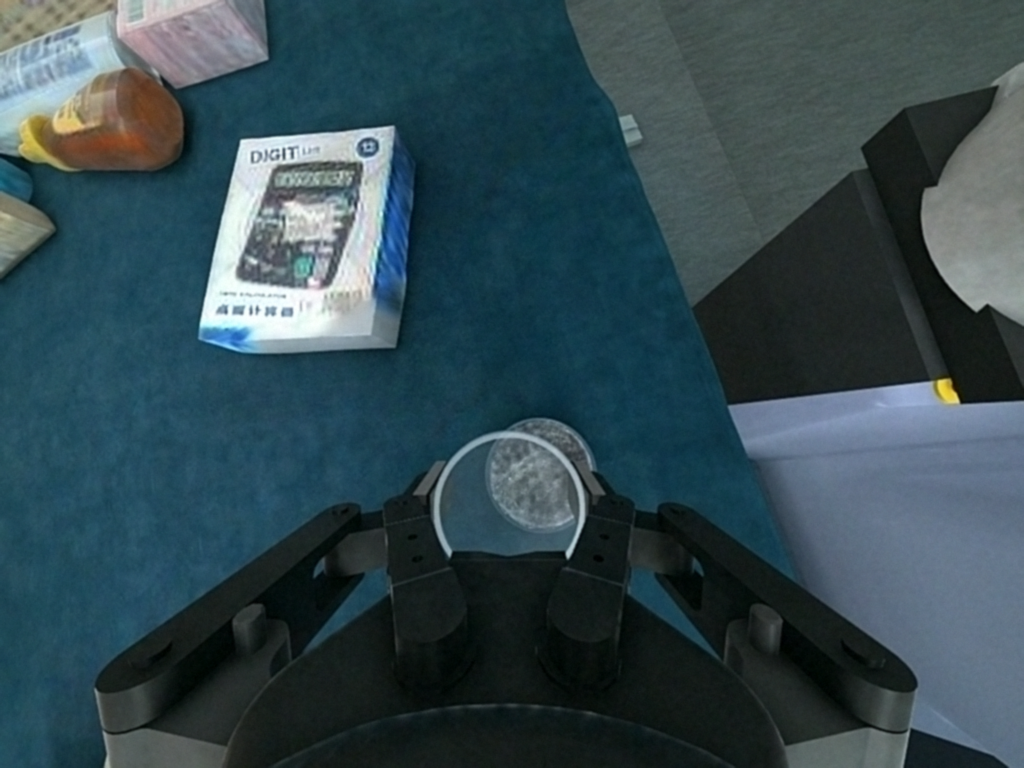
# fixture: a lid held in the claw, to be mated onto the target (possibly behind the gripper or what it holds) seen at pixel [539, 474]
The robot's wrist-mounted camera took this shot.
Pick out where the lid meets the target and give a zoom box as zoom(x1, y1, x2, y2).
zoom(390, 360, 630, 600)
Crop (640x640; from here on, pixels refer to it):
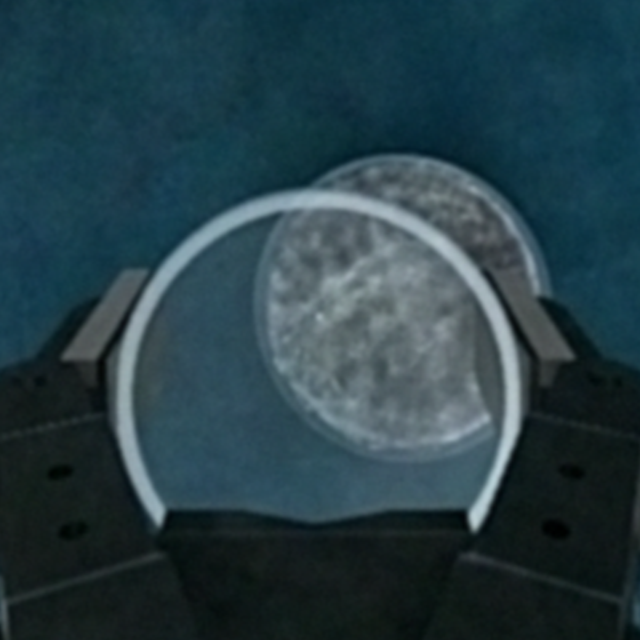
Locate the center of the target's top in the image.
x=399, y=304
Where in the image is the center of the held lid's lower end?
x=319, y=380
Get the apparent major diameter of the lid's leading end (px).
394
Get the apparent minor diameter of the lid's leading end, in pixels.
383
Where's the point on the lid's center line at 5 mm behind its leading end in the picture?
x=318, y=391
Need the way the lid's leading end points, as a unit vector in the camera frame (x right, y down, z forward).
[0.00, 0.06, 1.00]
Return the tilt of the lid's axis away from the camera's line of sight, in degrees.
18
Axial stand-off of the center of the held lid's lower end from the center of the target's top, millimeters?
Hard to tell when looking along the axis: roughly 21 to 38 mm. A side view would settle it.
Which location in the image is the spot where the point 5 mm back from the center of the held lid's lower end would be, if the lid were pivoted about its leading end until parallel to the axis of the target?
x=314, y=388
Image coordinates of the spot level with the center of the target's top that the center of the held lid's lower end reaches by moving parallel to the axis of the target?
x=342, y=338
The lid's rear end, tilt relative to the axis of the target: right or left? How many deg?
7 degrees right
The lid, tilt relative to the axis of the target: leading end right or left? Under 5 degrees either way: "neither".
Left
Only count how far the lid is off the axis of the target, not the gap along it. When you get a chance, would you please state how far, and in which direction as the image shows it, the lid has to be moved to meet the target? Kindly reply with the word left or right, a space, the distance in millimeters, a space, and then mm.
right 11.1 mm
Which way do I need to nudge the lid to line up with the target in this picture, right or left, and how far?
Right, 11.1 mm
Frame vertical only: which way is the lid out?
Toward the bottom
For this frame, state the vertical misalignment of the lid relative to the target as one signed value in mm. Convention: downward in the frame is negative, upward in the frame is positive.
-6.6 mm
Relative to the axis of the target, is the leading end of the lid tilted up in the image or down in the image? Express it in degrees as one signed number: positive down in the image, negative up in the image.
-4
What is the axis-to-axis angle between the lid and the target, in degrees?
9
